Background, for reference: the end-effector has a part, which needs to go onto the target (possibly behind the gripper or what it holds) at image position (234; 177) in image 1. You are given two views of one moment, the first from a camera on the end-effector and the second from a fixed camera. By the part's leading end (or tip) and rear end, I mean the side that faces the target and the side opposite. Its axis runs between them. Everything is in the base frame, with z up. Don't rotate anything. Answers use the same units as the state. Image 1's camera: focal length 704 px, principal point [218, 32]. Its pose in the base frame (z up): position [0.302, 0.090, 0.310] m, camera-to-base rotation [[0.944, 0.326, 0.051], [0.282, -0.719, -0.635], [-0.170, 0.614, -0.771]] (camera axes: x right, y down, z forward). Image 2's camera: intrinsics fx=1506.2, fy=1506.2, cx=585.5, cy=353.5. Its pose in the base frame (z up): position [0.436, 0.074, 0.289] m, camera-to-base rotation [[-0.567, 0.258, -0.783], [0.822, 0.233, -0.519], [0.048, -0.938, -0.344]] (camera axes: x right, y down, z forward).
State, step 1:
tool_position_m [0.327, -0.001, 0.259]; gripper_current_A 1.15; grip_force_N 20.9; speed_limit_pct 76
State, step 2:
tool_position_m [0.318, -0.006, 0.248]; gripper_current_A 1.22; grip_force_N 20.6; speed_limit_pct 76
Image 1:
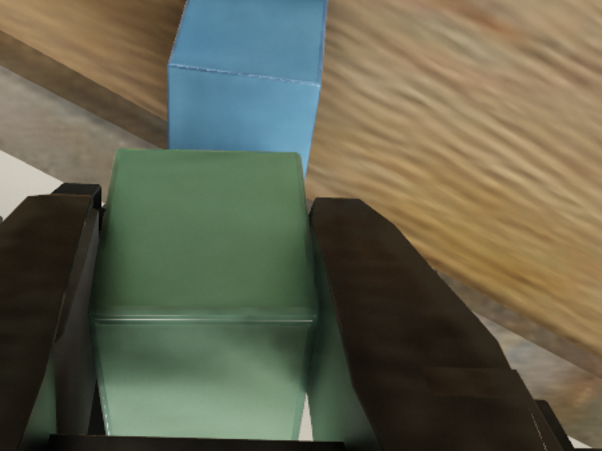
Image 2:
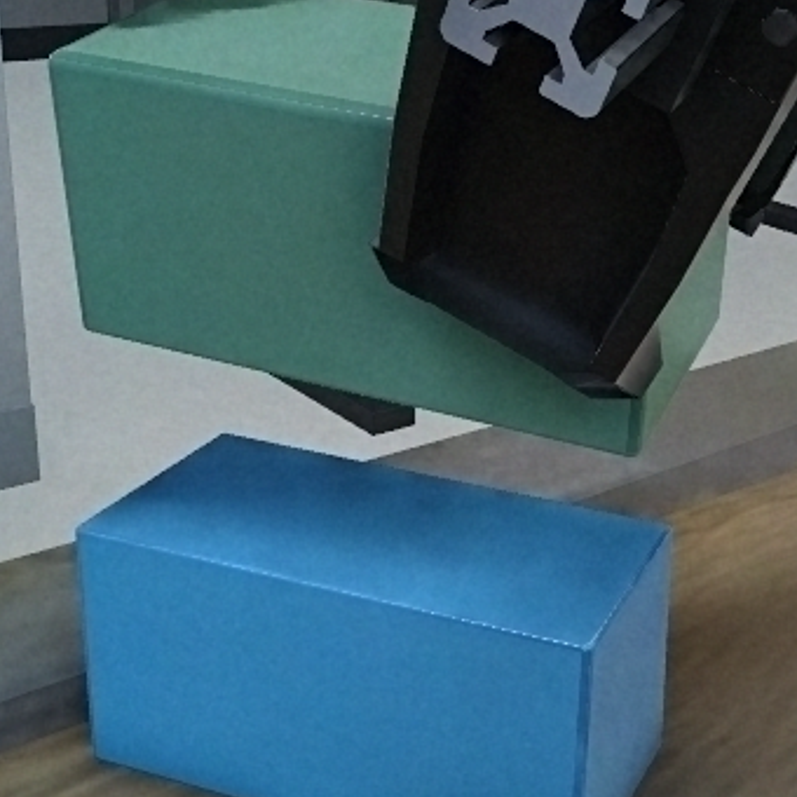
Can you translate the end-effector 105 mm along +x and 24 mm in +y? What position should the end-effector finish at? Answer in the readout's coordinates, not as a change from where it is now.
[0.423, 0.018, 0.248]

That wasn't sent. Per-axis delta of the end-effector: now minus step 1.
[-0.009, -0.005, -0.011]

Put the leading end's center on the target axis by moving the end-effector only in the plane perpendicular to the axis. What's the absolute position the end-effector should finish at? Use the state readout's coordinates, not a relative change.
[0.320, -0.008, 0.248]
